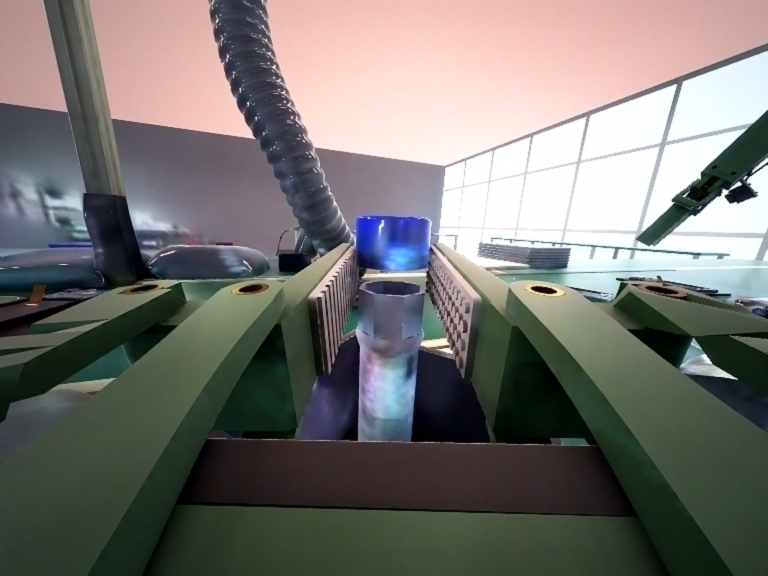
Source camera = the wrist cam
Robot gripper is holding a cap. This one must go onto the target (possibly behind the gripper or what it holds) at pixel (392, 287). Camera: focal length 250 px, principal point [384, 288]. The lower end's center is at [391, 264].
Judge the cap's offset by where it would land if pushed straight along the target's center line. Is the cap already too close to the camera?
No
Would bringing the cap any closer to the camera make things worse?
No
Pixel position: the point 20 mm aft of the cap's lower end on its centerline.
[393, 220]
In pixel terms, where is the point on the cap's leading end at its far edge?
[392, 258]
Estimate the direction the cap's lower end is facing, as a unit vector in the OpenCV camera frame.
[-0.03, 0.97, 0.26]
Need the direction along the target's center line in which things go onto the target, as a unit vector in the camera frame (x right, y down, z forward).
[-0.04, 0.97, 0.24]
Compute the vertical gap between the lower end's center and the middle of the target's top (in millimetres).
7.8 mm
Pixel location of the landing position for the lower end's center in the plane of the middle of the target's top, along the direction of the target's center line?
[390, 280]
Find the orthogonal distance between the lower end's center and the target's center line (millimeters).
15.3 mm
